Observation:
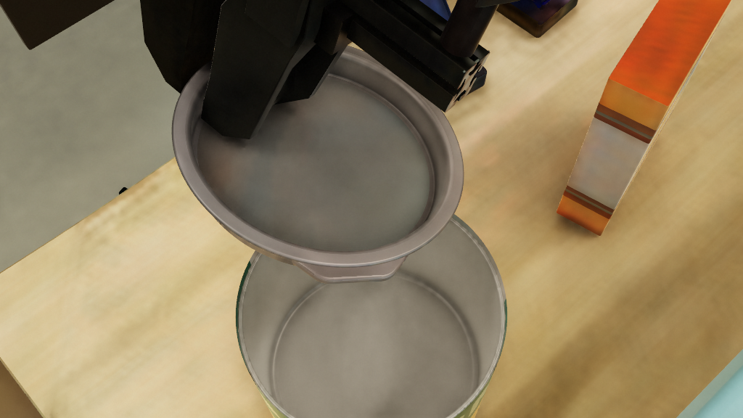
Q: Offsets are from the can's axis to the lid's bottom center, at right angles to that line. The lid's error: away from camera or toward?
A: Away from the camera.
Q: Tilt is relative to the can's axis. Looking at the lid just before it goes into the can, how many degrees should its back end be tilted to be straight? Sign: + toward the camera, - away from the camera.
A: +7°
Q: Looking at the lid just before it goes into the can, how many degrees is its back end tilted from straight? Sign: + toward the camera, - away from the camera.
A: -7°
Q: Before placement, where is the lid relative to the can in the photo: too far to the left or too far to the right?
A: It's too far to the left.
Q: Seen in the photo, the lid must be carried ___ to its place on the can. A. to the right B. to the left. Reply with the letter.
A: A
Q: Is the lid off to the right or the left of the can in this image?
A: The left
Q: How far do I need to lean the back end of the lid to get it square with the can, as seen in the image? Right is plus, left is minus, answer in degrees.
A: -19°
